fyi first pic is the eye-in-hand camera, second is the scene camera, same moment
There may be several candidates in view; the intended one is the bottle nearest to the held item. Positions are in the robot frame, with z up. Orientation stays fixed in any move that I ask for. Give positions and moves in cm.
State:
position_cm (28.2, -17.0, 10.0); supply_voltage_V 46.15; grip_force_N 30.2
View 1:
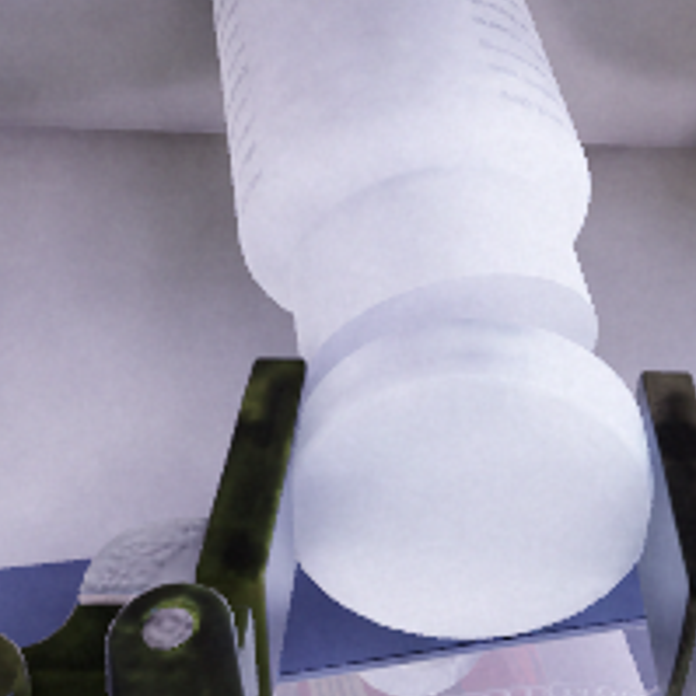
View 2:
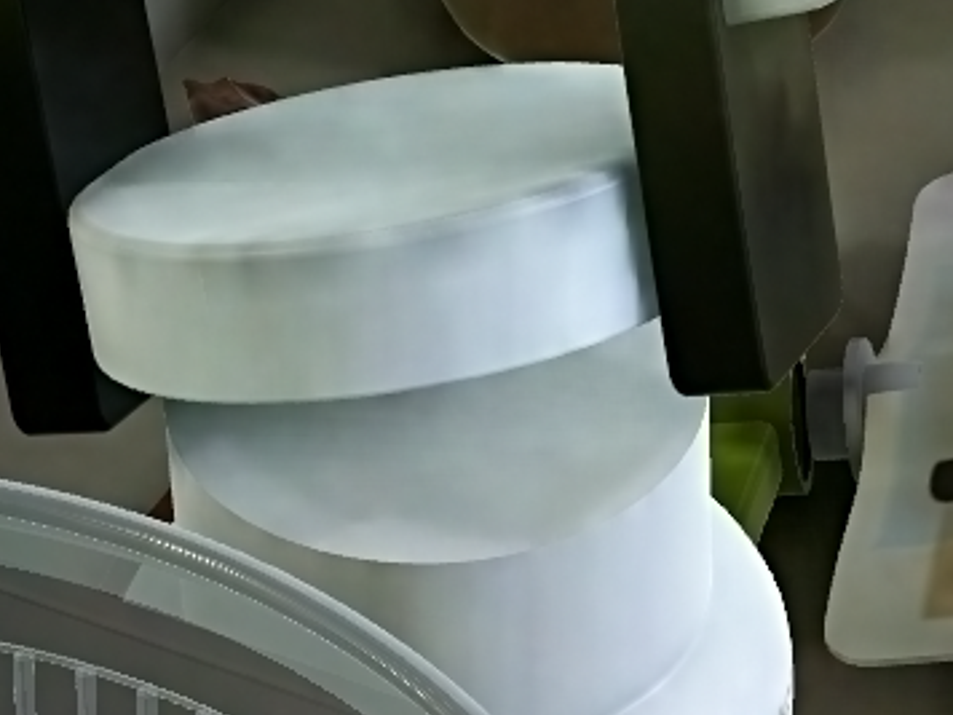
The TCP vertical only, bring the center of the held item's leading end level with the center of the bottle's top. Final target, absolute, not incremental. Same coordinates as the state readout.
(28.2, -17.0, 8.9)
